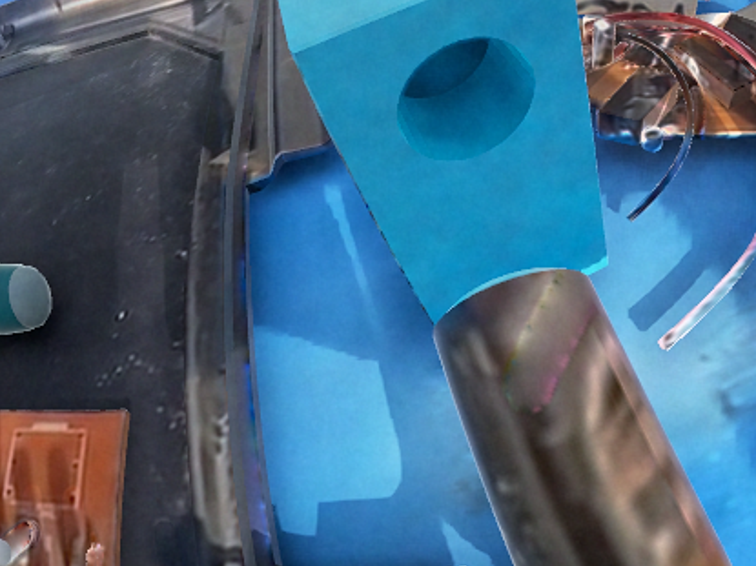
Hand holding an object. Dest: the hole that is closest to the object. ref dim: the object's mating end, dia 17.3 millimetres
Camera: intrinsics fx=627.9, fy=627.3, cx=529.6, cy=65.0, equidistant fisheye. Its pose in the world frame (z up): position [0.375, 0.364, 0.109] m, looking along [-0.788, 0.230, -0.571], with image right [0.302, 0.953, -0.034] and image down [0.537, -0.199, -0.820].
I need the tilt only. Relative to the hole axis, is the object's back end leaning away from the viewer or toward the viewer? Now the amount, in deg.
9° away
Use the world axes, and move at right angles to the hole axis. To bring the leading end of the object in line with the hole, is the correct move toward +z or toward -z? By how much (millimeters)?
3 mm +z
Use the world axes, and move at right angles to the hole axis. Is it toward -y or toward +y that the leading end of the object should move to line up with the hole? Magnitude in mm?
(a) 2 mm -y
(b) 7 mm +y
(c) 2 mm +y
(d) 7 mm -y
b
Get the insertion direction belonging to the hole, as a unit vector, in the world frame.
[-0.99, -0.14, 0.00]
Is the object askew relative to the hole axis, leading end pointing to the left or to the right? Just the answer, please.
right
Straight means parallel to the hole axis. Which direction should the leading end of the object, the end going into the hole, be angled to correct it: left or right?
left
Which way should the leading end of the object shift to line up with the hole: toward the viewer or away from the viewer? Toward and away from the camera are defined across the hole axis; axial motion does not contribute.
toward
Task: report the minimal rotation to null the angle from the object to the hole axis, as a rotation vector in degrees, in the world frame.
[1, -11, 5]
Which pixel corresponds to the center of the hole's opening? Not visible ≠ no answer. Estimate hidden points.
(468, 102)
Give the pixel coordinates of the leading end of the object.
(508, 300)
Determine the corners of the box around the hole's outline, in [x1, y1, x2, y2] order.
[397, 37, 535, 160]
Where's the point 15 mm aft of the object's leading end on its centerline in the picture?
(562, 431)
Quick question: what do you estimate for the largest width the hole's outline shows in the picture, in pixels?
147
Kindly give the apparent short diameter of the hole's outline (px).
111
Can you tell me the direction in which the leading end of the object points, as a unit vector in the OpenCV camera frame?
[-0.35, -0.67, 0.65]
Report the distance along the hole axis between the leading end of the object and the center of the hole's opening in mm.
29 mm
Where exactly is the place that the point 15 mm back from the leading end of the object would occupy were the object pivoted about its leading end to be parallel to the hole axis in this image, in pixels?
(577, 417)
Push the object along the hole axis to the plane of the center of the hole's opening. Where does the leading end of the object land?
(421, 137)
